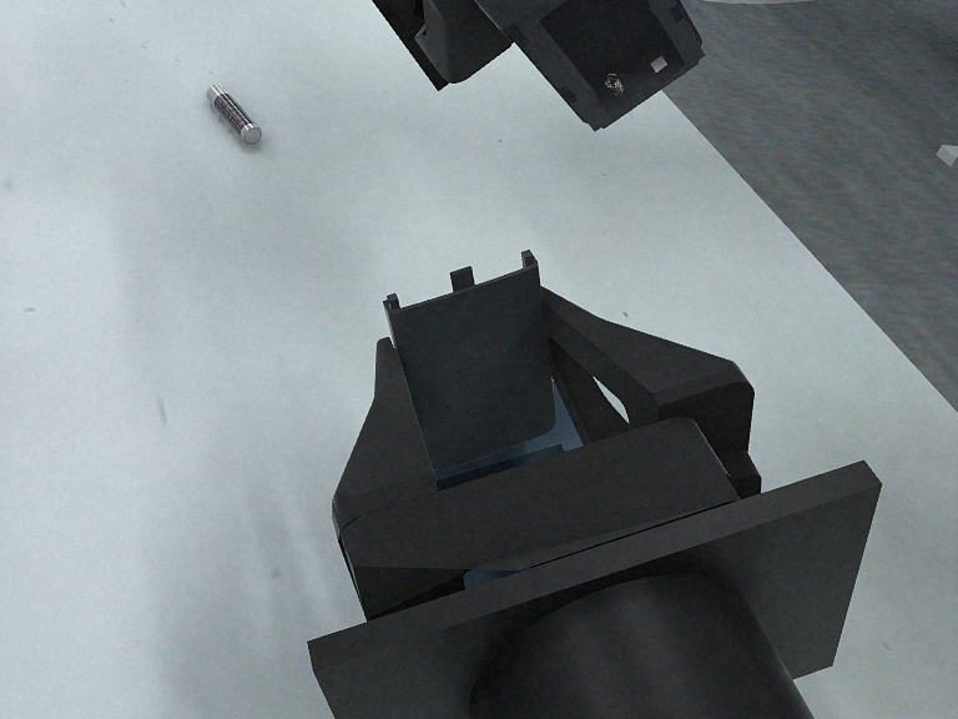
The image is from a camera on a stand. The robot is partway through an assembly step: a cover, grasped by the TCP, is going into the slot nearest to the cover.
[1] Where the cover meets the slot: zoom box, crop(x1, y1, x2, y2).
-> crop(310, 230, 630, 550)
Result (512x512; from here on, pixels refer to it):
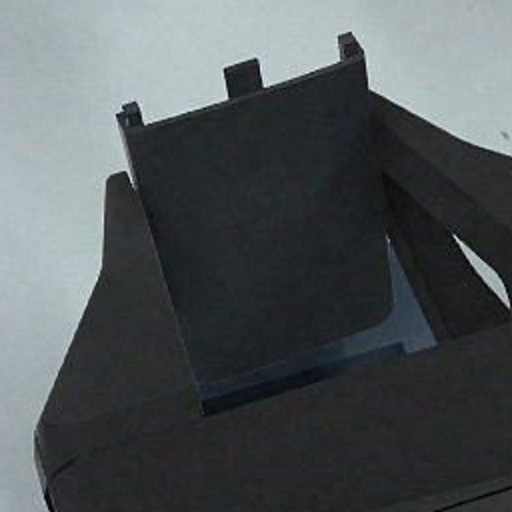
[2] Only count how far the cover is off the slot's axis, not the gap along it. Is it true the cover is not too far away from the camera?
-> No
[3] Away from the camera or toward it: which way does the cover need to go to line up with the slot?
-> toward
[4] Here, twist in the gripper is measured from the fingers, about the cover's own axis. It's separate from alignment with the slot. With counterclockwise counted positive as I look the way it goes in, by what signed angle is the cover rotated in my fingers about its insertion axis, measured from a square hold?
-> 2°
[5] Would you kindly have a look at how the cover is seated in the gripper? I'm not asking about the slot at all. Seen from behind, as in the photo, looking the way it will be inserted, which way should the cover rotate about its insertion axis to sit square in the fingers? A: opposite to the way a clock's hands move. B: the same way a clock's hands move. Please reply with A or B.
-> B
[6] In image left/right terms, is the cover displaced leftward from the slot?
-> Yes
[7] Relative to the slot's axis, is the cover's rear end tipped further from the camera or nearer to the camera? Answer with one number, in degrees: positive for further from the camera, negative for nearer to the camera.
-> 10
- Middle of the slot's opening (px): (307, 387)
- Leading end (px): (292, 348)
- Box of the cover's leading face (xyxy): [190, 305, 390, 388]
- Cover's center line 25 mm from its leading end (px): (272, 243)
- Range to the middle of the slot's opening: 29.1 cm
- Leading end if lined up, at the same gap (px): (309, 352)
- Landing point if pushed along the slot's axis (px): (290, 383)
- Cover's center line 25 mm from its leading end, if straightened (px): (295, 263)
